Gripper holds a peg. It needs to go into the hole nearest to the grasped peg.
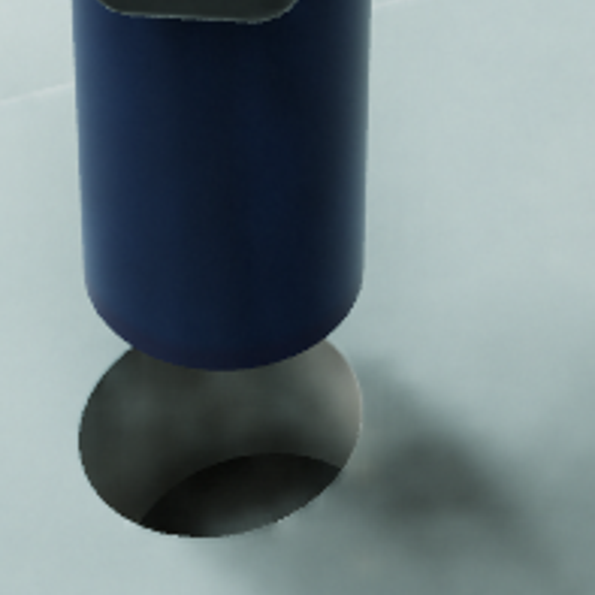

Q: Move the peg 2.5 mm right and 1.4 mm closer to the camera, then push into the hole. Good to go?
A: No. That move goes the wrong way. Swing the peg's top 9.5 deg left, pivoting on its leading end. Shift the peg 2.5 mm left and 1.4 mm closer to the camera. Then slide it straight in.
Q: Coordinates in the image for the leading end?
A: x=223, y=271
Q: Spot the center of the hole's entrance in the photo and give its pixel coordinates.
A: x=219, y=421
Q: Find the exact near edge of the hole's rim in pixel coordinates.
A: x=248, y=529
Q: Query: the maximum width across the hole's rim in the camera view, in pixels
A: 285
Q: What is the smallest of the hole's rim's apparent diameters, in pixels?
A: 216
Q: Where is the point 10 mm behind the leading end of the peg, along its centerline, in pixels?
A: x=222, y=148
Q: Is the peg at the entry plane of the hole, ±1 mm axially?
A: no
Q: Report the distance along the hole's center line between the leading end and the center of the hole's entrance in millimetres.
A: 11.1 mm
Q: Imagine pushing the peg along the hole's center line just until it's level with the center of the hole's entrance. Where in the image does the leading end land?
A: x=255, y=392
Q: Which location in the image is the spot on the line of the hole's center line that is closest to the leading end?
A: x=186, y=300
